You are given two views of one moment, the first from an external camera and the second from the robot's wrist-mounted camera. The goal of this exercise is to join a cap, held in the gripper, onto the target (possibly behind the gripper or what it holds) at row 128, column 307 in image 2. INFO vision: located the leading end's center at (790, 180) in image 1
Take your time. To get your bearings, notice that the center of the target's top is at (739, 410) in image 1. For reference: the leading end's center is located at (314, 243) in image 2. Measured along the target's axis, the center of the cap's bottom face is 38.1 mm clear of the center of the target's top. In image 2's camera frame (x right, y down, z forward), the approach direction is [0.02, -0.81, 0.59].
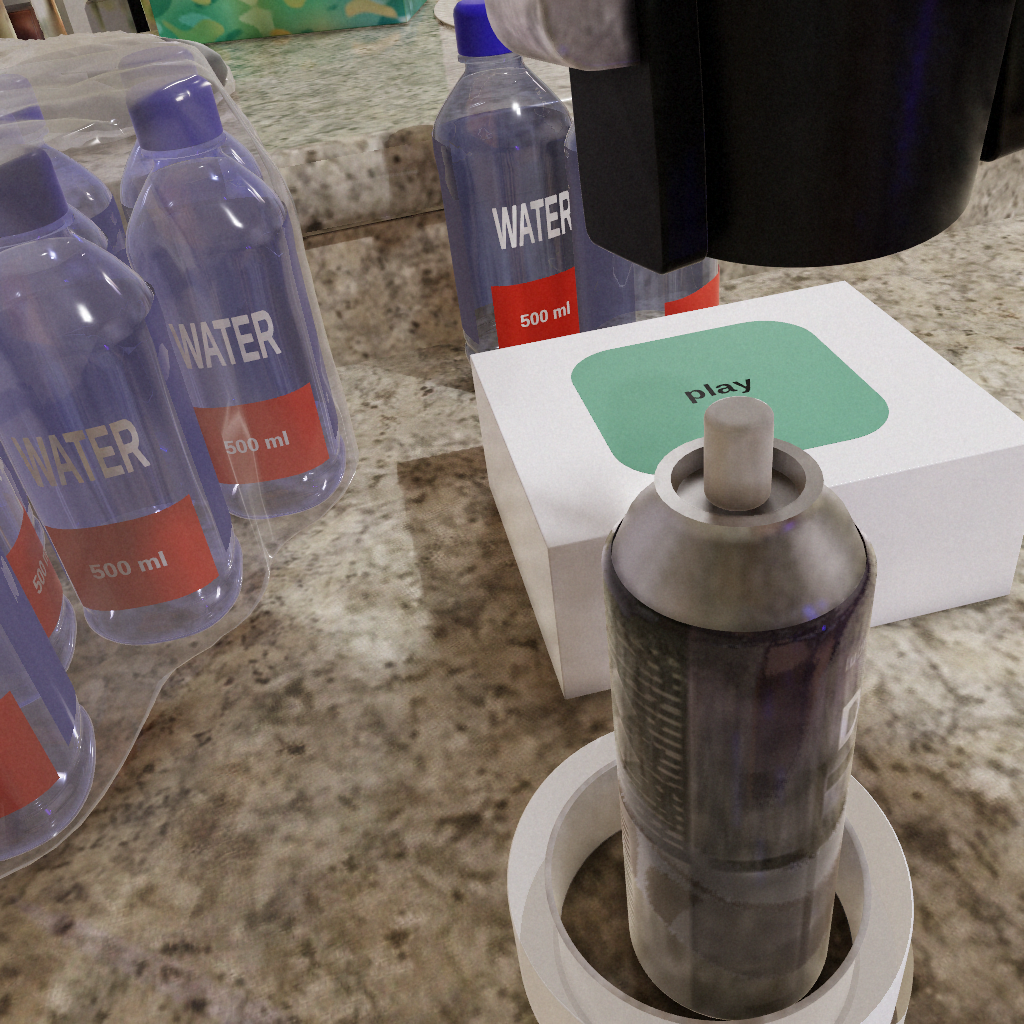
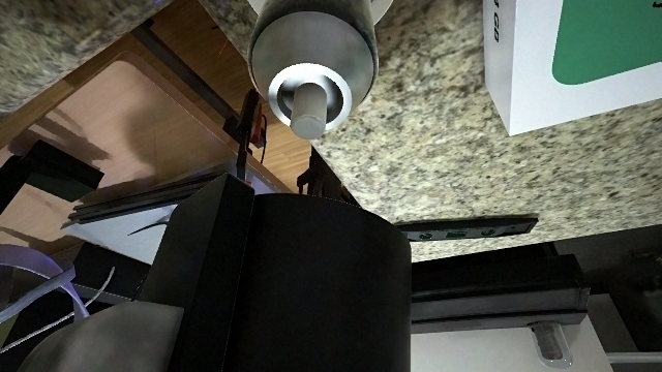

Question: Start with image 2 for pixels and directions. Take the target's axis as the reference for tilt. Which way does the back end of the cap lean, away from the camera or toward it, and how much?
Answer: Away from the camera, 3 degrees.
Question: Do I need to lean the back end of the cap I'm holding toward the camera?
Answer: Yes.
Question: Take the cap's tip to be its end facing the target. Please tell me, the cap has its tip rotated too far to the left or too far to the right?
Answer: Too far to the right.
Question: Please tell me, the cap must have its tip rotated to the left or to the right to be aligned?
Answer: To the left.
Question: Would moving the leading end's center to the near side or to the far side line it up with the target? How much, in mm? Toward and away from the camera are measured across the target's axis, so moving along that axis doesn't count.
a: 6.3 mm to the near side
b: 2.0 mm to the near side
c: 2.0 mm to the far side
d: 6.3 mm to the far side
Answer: a
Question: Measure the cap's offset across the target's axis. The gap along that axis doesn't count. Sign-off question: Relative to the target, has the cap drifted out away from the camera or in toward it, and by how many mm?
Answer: Out away from the camera, 6.3 mm
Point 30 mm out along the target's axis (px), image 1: (742, 243)
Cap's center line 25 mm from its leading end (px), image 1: (806, 6)
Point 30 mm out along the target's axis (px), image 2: (300, 205)
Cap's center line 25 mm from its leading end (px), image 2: (294, 345)
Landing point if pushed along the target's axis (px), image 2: (320, 143)
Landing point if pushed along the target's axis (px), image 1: (779, 398)
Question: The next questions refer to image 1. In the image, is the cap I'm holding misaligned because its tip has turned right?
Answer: No
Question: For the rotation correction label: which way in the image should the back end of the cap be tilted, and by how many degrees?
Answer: Left, 2°
